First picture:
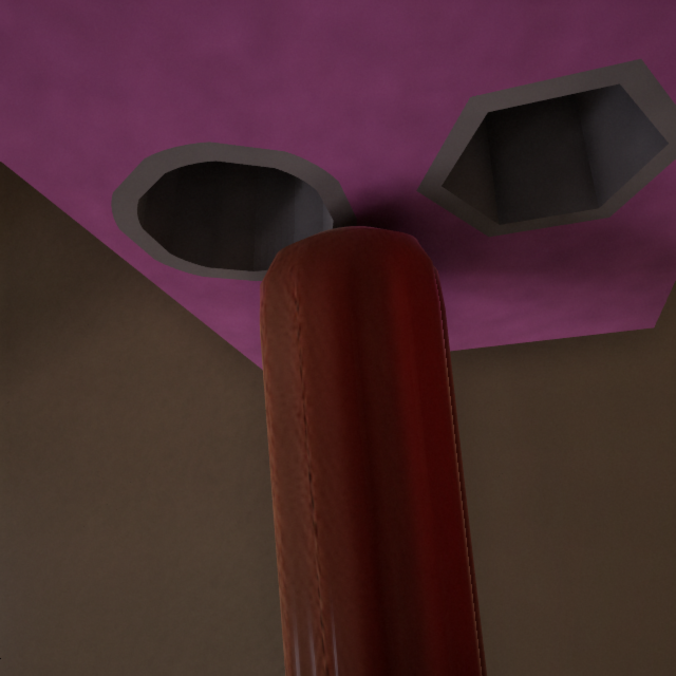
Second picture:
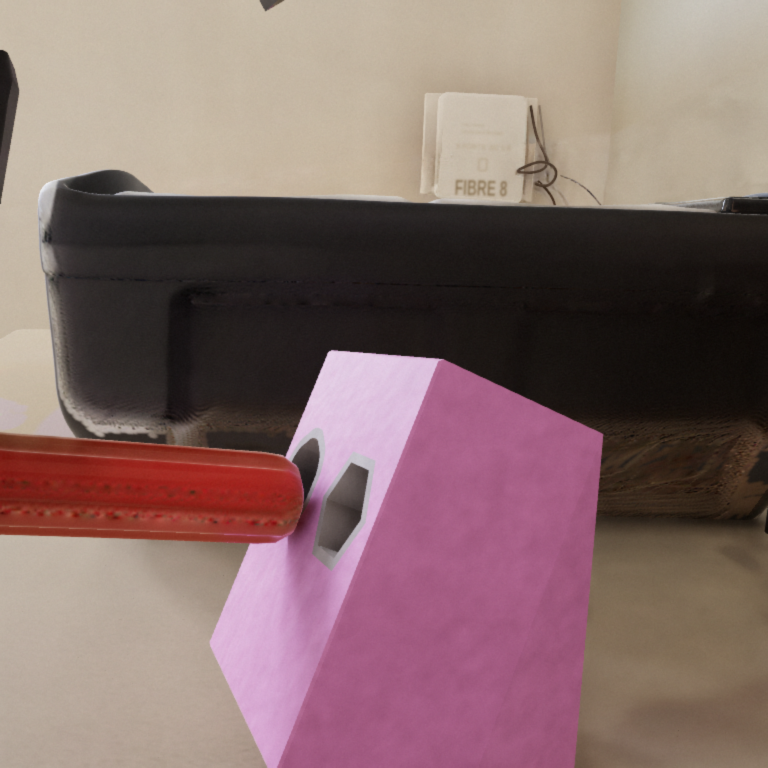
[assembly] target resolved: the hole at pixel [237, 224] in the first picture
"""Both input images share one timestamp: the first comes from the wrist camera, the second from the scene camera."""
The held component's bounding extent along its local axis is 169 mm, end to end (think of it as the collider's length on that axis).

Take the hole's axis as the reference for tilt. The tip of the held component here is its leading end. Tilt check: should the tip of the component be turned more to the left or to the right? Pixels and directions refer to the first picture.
right

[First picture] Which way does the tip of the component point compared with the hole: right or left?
Left

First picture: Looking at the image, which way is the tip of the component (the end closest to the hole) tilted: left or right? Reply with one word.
left

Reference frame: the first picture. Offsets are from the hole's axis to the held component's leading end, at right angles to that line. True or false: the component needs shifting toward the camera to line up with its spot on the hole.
False

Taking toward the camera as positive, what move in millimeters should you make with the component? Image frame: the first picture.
-1.2 mm

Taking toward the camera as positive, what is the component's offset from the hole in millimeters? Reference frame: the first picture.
1.2 mm

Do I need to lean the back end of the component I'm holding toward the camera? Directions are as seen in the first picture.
Yes.

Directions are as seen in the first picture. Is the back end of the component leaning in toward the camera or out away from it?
away

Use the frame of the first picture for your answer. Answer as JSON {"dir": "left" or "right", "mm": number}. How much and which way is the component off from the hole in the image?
{"dir": "right", "mm": 10.7}
